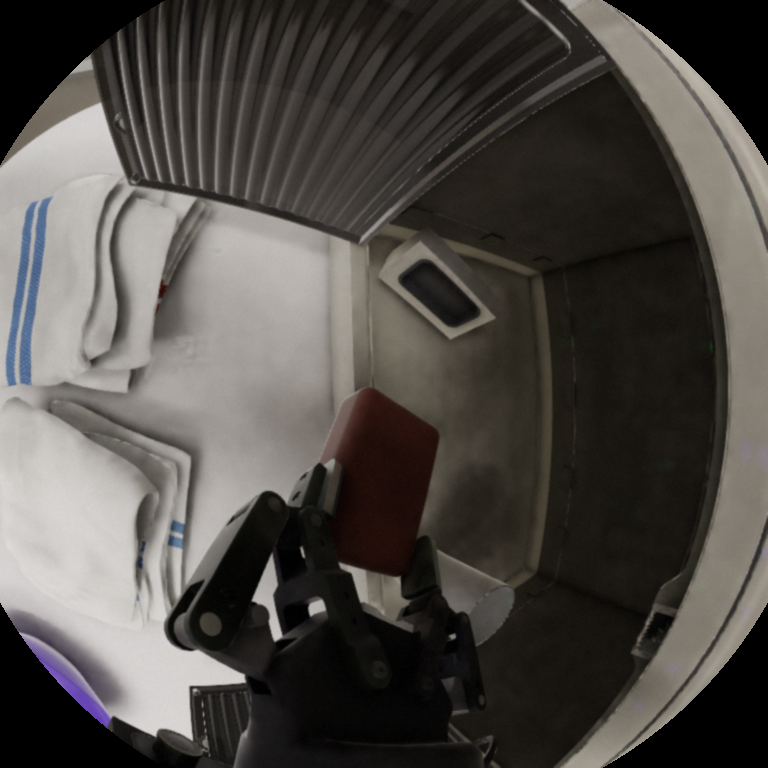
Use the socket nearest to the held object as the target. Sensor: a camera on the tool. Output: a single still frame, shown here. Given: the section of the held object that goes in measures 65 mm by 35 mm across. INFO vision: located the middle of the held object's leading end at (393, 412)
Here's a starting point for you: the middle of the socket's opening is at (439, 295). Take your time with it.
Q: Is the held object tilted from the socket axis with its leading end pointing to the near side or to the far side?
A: far side

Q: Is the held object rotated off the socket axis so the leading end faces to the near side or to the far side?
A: far side

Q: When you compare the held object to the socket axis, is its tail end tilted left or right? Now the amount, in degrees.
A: 3° right

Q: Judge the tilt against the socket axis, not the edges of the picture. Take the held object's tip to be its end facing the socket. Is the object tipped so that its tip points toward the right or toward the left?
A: Its tip points toward the left.

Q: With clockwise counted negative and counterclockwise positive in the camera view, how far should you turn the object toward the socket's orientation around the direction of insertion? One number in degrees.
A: -2°

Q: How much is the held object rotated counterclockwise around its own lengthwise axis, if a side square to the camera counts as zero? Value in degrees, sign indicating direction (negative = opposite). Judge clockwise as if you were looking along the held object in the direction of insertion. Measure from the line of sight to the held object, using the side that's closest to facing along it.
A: -30

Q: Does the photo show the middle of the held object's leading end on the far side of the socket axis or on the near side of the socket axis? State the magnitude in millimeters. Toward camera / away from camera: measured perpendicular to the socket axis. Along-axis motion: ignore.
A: 6 mm to the far side

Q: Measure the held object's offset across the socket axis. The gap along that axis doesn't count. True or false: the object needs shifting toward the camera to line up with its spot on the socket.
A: True

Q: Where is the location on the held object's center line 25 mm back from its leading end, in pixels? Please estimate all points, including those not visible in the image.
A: (383, 446)

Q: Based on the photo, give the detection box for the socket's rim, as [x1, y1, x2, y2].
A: [397, 258, 481, 327]

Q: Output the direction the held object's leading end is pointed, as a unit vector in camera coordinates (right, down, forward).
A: [0.27, -0.80, 0.54]

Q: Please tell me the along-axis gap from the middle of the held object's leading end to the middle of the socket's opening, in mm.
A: 114

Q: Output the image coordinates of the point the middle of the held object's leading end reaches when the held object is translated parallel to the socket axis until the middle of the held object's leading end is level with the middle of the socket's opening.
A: (433, 299)
